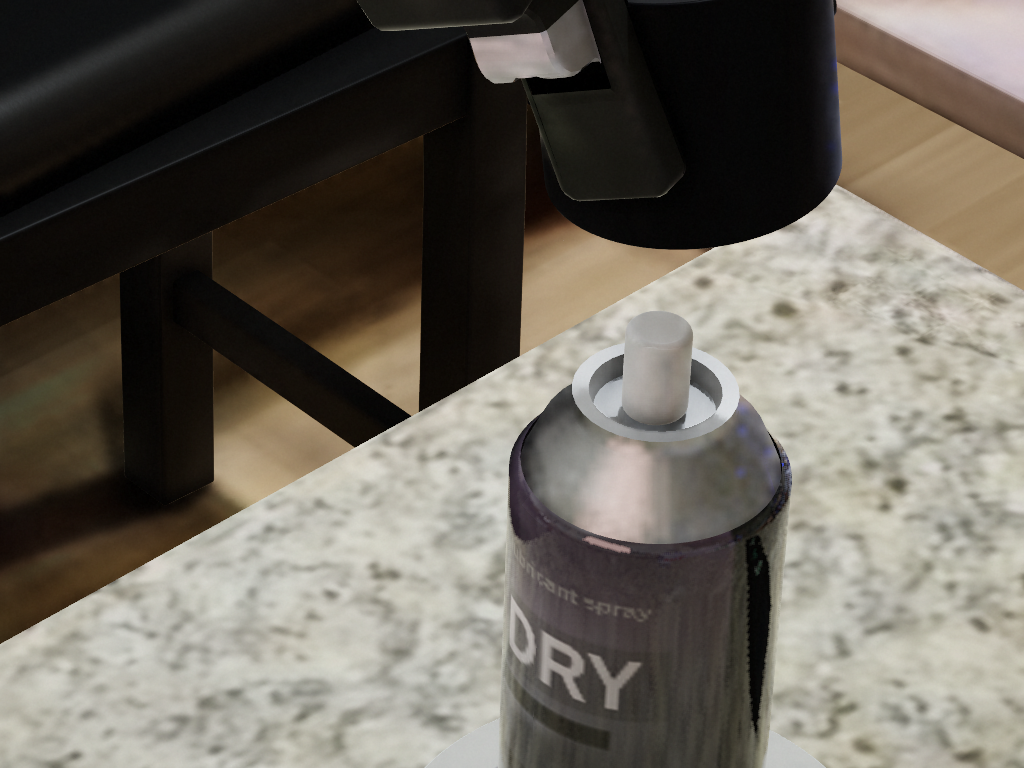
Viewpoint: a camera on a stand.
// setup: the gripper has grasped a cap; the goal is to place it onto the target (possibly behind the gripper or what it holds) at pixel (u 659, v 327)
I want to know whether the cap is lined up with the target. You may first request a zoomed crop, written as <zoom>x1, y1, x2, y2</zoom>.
<zoom>430, 0, 940, 510</zoom>
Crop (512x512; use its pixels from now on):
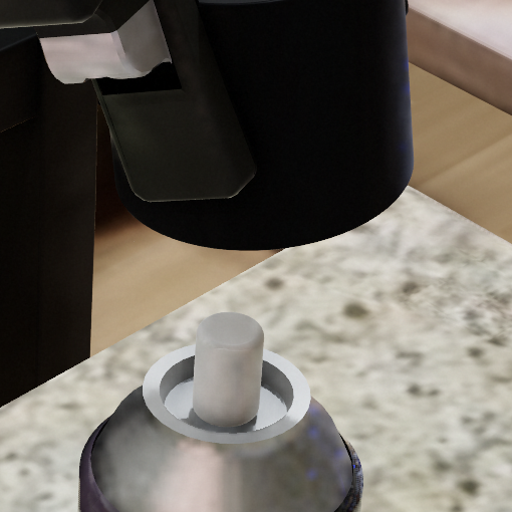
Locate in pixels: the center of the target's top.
(230, 328)
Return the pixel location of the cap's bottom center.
(264, 169)
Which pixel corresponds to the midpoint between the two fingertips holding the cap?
(280, 121)
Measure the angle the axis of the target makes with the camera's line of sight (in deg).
54°
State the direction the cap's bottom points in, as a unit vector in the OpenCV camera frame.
[0.09, 0.82, 0.57]
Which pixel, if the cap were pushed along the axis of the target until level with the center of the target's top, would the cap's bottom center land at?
(253, 320)
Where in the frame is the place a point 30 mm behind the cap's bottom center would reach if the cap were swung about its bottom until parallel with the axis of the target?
(274, 20)
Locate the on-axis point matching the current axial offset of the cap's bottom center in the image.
(240, 177)
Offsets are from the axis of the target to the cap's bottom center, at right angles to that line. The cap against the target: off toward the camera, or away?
away
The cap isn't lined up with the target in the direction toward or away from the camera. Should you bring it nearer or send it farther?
Nearer
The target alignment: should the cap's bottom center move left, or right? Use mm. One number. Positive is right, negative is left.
-4.0
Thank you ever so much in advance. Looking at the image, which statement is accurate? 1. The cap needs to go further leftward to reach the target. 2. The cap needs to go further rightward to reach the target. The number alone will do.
1
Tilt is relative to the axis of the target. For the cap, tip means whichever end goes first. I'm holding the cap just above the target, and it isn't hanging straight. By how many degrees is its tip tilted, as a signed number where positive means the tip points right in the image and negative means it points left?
7°
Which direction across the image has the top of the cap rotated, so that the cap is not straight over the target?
Left
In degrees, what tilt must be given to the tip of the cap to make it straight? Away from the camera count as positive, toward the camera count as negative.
+2°
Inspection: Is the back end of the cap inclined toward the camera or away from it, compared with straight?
The back end is inclined 2° away from the camera.
